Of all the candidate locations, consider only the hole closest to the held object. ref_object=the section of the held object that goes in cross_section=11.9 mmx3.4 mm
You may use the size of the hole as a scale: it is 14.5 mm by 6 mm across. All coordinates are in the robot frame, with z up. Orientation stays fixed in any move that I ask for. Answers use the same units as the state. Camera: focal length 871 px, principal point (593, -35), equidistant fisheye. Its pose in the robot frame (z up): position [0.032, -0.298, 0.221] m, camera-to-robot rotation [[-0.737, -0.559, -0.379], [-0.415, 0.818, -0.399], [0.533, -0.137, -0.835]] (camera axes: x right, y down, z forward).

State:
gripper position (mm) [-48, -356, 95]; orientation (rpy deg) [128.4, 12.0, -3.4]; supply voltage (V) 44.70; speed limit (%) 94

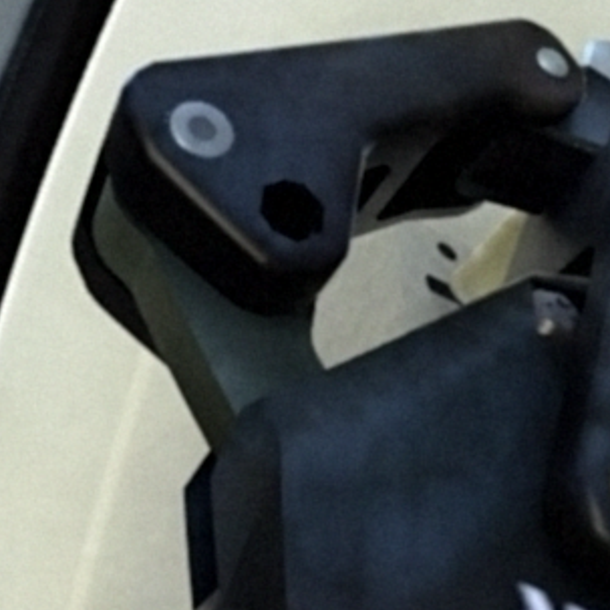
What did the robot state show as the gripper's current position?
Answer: [-48, -356, 95]

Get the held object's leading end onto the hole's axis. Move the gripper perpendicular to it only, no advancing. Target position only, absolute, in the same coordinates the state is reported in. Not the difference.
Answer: [-47, -359, 91]
